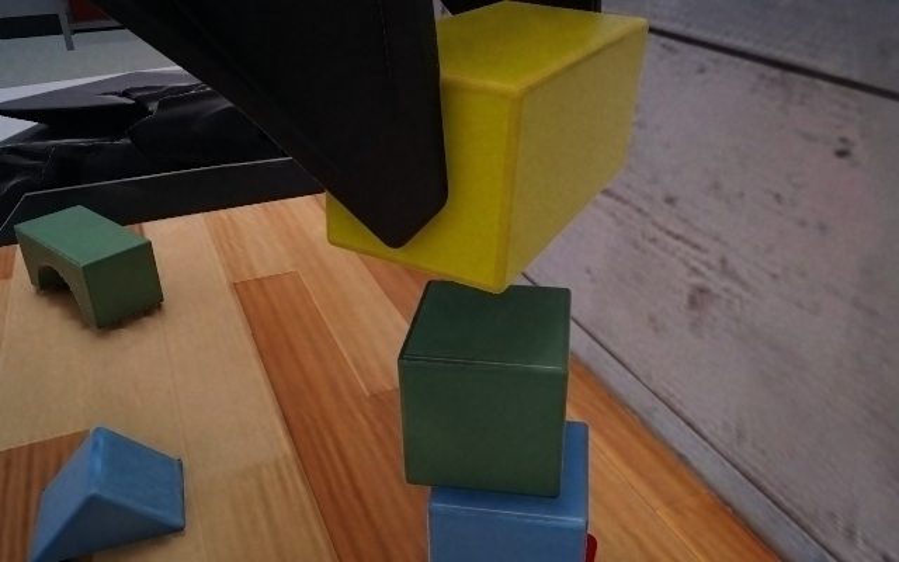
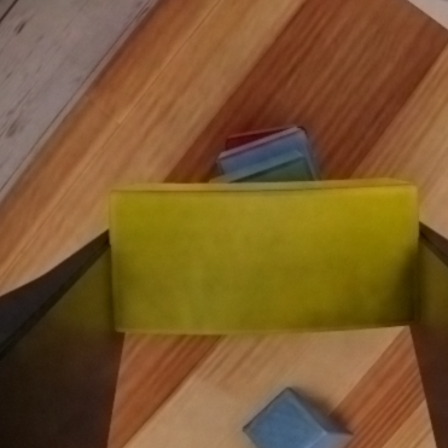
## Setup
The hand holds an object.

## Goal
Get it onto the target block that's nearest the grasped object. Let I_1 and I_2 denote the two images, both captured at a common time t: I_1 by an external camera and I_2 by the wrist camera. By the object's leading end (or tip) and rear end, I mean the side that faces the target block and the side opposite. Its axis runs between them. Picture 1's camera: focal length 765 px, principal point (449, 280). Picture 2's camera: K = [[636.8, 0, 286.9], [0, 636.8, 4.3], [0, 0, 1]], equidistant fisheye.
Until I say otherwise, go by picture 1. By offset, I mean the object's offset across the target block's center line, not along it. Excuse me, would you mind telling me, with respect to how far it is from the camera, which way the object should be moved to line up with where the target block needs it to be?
Nearer the camera

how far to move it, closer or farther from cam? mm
closer, 2.6 mm

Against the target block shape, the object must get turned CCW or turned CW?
CCW

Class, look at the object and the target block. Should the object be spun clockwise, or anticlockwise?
anticlockwise

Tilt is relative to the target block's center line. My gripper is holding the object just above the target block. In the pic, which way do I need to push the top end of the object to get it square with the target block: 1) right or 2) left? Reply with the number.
2

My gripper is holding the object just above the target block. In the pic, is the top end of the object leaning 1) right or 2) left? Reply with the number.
1

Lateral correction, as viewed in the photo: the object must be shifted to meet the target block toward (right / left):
Left
